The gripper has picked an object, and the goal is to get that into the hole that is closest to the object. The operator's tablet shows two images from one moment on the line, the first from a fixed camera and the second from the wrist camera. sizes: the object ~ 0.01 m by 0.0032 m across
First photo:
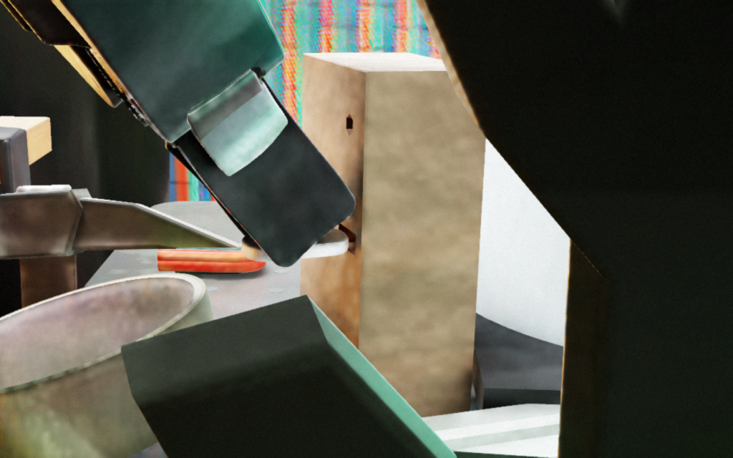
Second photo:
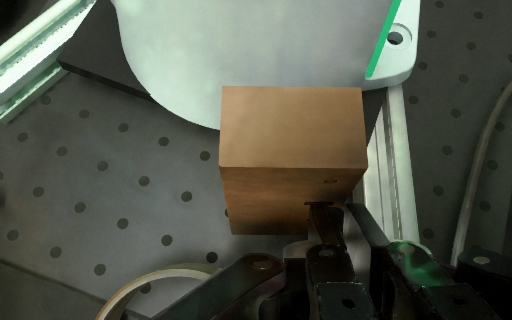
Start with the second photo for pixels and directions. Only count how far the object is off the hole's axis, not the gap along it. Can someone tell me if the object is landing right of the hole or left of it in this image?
It's landing right of it.

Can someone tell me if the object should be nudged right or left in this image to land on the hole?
It should be nudged left.
